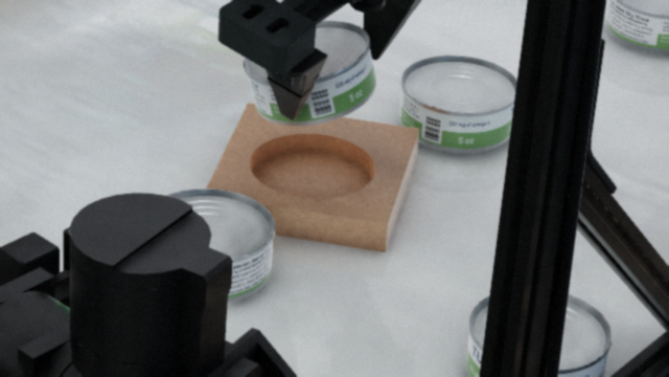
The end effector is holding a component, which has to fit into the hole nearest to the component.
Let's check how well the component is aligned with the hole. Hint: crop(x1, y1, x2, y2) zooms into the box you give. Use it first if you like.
crop(210, 0, 420, 210)
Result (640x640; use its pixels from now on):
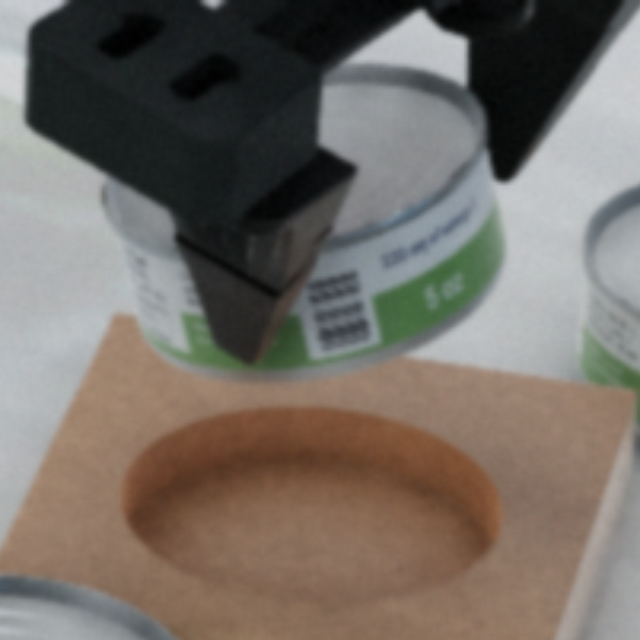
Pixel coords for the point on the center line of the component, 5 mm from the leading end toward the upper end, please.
[320, 275]
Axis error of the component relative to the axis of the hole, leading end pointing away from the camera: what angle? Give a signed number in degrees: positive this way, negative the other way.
0
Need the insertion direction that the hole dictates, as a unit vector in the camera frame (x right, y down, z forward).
[-0.06, 0.85, 0.52]
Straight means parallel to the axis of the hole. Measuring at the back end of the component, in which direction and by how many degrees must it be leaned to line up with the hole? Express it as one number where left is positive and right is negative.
-15°
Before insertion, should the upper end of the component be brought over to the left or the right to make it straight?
right
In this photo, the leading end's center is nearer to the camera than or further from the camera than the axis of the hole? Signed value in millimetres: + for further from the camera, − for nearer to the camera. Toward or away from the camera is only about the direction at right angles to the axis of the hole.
16.0
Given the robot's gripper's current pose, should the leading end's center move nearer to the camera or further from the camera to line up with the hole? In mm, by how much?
16.0 mm nearer
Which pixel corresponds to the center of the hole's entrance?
[311, 502]
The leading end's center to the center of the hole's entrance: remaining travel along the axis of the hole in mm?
43.9 mm
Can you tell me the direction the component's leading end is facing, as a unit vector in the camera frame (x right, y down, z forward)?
[0.20, 0.84, 0.50]
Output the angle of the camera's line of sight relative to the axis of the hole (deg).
59
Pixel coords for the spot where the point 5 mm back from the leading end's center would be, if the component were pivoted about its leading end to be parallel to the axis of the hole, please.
[326, 275]
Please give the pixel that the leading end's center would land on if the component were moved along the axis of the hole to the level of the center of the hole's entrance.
[314, 466]
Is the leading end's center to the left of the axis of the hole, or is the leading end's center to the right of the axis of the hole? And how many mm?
0.1 mm right
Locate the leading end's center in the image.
[325, 294]
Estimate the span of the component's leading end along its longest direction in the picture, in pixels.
364
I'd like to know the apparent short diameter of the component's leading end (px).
169
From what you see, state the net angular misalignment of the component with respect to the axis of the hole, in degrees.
15
